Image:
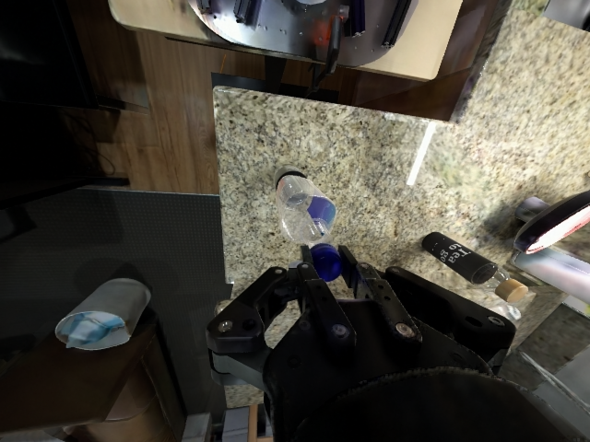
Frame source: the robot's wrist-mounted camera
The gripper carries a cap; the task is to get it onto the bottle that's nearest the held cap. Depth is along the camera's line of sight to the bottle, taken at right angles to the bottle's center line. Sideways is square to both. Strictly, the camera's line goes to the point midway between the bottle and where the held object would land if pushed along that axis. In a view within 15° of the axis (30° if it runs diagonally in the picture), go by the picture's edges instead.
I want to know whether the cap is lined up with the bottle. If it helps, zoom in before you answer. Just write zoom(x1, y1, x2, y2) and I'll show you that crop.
zoom(270, 200, 370, 300)
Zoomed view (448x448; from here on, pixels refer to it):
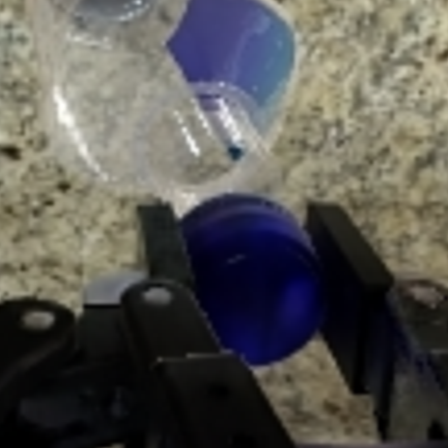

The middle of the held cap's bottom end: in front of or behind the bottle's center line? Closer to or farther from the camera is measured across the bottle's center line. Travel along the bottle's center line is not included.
Behind

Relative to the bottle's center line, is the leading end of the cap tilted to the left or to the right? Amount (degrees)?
Right, 2°

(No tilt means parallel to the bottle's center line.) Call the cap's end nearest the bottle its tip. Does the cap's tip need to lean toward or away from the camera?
It needs to lean toward the camera.

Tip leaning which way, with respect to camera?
Away from the camera.

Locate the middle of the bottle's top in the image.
[224, 191]

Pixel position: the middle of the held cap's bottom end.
[235, 257]

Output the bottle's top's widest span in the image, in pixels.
121 px

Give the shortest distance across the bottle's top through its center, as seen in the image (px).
97 px

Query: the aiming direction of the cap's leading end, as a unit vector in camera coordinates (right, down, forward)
[-0.04, -0.31, 0.95]

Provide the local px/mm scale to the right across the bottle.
4.8

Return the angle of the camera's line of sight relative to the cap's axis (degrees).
31°

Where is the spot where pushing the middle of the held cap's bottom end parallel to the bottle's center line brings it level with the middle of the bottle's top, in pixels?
[228, 241]
